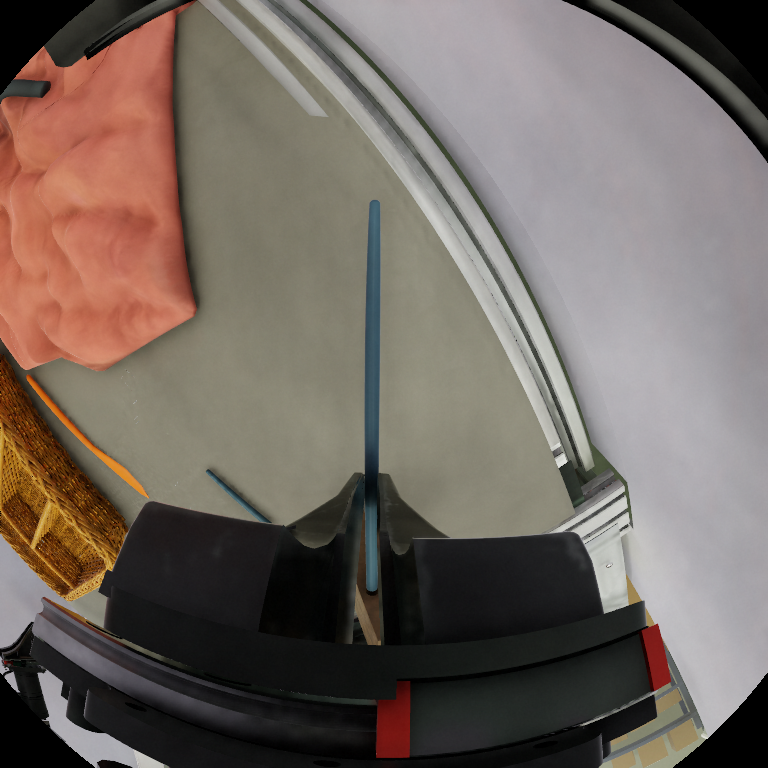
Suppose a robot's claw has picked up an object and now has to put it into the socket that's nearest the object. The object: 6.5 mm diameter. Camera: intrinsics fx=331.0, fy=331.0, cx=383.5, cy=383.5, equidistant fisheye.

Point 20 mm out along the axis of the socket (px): (372,572)
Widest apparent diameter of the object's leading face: 11 px
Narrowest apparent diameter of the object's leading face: 9 px
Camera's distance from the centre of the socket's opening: 21.1 cm
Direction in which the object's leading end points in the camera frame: [-0.02, 0.94, 0.35]
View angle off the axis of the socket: 32°
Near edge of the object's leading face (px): (371,592)
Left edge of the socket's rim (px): (365,590)
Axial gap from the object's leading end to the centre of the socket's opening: 2.8 mm
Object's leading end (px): (372,587)
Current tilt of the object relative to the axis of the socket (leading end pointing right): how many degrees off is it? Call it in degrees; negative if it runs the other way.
1
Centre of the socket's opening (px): (372,590)
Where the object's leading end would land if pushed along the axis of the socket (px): (371,590)
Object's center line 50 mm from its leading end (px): (371,533)
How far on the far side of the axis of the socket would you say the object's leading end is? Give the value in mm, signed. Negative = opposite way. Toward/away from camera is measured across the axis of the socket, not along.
0.0
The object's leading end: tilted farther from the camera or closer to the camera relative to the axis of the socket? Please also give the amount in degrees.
Closer, 1°
